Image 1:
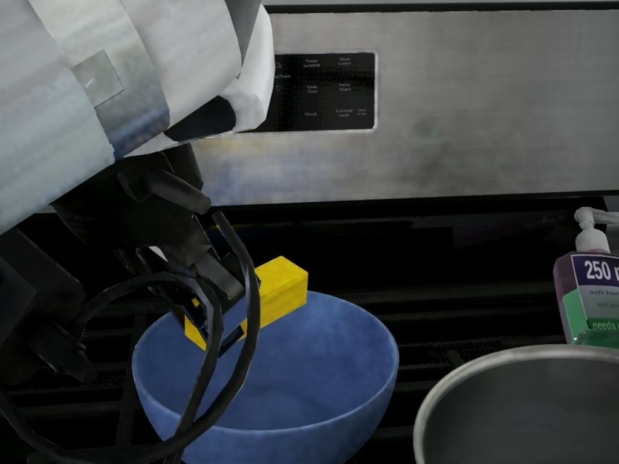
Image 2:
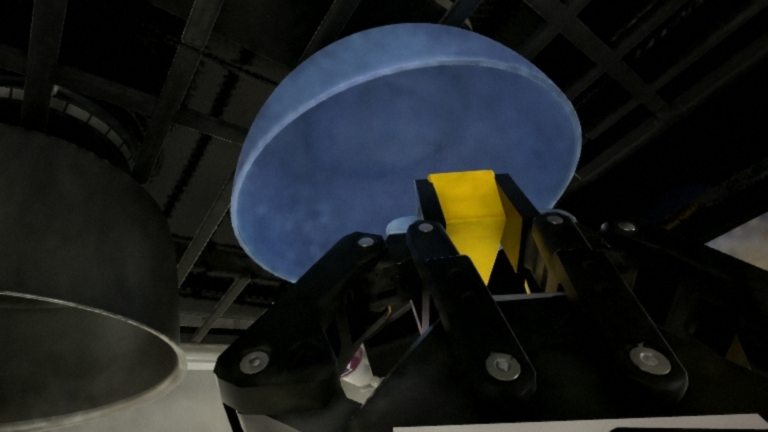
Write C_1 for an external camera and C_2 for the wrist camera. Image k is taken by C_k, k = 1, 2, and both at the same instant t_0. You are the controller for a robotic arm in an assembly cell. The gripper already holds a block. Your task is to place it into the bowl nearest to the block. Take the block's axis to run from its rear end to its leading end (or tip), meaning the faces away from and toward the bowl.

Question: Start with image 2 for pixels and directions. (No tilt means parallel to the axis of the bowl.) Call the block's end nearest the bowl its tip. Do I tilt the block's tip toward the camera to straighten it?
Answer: Yes.

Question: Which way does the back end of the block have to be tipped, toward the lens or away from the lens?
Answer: Away from the lens

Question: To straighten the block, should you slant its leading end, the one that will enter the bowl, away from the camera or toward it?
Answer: toward

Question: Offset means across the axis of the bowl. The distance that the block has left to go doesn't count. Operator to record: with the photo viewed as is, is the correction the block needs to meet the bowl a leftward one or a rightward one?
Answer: Leftward

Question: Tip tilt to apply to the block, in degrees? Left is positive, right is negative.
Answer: +6°

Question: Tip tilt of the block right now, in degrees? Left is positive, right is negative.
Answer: -6°

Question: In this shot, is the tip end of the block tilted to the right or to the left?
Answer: It's tilted to the right.
